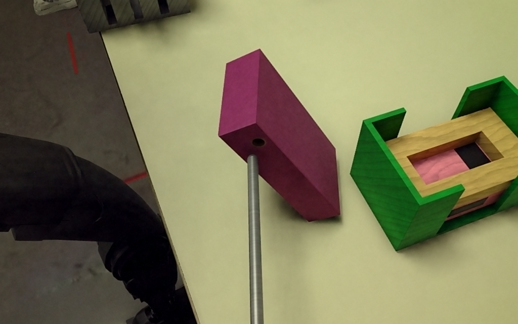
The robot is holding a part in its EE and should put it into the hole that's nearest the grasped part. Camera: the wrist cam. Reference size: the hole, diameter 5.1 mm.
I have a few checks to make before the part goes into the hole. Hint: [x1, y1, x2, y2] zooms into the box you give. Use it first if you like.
[200, 110, 310, 220]
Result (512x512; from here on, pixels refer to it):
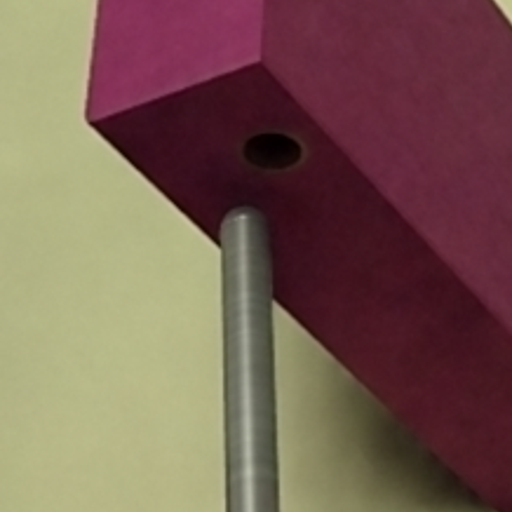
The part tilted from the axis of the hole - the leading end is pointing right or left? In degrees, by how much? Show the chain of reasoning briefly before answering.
Leading end at (244, 211)
20 mm back along its center line: (249, 401)
If it were straight, that would be at (233, 405)
The difference has a component of 16.1 px right
At about 12.03 px/mm, that's 16.1 / 12.03 = 1.3 mm
Its back end leans asin(1.3 / 20) = 4° that way, so its leading end points left
So: left, 4°
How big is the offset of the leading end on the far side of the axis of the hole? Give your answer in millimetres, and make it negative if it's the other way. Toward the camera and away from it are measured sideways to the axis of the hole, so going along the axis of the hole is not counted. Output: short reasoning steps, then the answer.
Leading end at (244, 211), hole at (272, 151)
Gap along the axis ≈ 1.5 mm
Pushed straight in, it lands at (245, 197)
Its miss has a component of 47.5 px away from the camera
Scale that way ≈ 6.85 px/mm
Offset = 47.5 / 6.85 = 6.9 mm
So: 6.9
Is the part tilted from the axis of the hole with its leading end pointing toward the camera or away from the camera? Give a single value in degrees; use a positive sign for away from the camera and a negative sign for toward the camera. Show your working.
Leading end at (244, 211)
20 mm back along its center line: (249, 401)
If it were straight, that would be at (233, 405)
The difference has a component of 5.0 px toward the camera
At about 6.16 px/mm, that's 5.0 / 6.16 = 0.8 mm
Its back end leans asin(0.8 / 20) = 2° that way, so its leading end points away from the camera
So: 2
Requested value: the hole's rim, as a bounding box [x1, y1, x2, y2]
[242, 133, 301, 169]
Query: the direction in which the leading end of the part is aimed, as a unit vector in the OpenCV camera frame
[-0.03, -0.79, 0.61]
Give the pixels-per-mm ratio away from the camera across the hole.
7.1
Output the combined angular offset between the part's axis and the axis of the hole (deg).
4°
